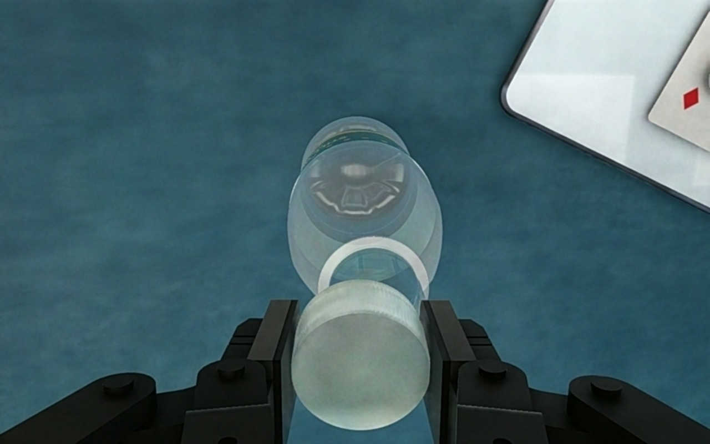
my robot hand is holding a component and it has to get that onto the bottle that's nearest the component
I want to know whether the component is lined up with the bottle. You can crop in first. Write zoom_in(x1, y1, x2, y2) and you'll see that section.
zoom_in(250, 210, 480, 440)
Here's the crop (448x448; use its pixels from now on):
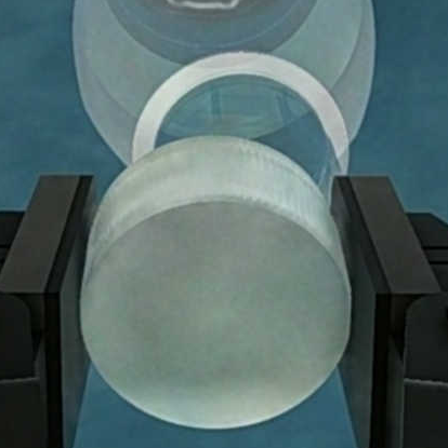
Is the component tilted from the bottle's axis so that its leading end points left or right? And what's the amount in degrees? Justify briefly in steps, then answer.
Leading end at (213, 243)
10 mm back along its center line: (214, 288)
If it were straight, that would be at (215, 279)
The difference has a component of 1.6 px left
At about 8.47 px/mm, that's 1.6 / 8.47 = 0.2 mm
Its back end leans asin(0.2 / 10) = 1° that way, so its leading end points right
=> 1 deg right
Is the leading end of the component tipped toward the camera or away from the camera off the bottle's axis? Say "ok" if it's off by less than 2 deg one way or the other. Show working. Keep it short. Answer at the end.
Leading end at (213, 243)
10 mm back along its center line: (214, 288)
If it were straight, that would be at (215, 279)
The difference has a component of 8.3 px away from the camera
At about 7.73 px/mm, that's 8.3 / 7.73 = 1.1 mm
Its back end leans asin(1.1 / 10) = 6° that way, so its leading end points toward the camera
=> toward
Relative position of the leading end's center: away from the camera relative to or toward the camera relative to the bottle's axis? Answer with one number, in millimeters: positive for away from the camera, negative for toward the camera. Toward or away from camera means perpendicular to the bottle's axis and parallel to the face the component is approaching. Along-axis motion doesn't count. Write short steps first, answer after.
Leading end at (213, 243), bottle at (247, 203)
Gap along the axis ≈ 6.1 mm
Pushed straight on, it lands at (212, 224)
Its miss has a component of 17.6 px away from the camera
Scale that way ≈ 7.1 px/mm
Offset = 17.6 / 7.1 = 2.5 mm
=> 2.5
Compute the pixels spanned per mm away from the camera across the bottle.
7.1
